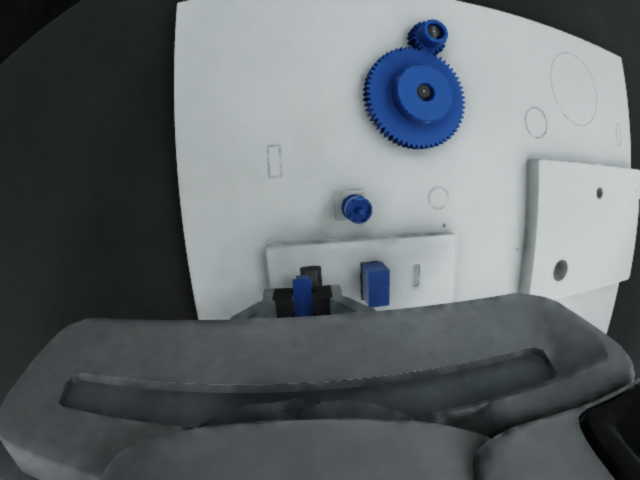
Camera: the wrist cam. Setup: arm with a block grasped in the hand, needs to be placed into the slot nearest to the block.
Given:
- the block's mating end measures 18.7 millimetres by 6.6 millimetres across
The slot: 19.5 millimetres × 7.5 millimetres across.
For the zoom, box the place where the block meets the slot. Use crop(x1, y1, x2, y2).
crop(250, 240, 350, 340)
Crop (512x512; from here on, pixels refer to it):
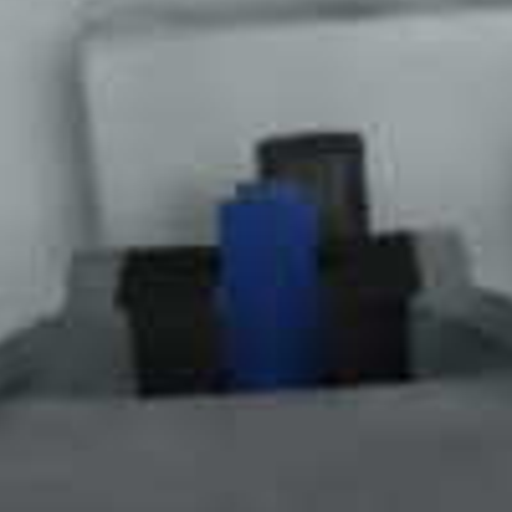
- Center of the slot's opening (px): [315, 236]
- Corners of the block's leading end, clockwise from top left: [234, 181], [296, 177], [307, 337], [248, 341]
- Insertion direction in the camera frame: [-0.07, -0.21, 0.97]
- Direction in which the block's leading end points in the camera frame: [-0.06, -0.21, 0.97]
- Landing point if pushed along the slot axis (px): [269, 228]
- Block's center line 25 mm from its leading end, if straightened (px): [278, 357]
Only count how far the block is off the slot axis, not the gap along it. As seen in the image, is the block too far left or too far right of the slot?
Too far left
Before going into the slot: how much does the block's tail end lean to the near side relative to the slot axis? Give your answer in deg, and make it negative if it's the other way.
0
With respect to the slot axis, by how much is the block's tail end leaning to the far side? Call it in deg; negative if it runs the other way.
0
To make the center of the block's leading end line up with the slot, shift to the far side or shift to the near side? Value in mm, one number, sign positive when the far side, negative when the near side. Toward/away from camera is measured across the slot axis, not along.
+2
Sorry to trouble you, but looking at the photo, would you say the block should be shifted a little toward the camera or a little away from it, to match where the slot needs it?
away
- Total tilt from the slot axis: 1°
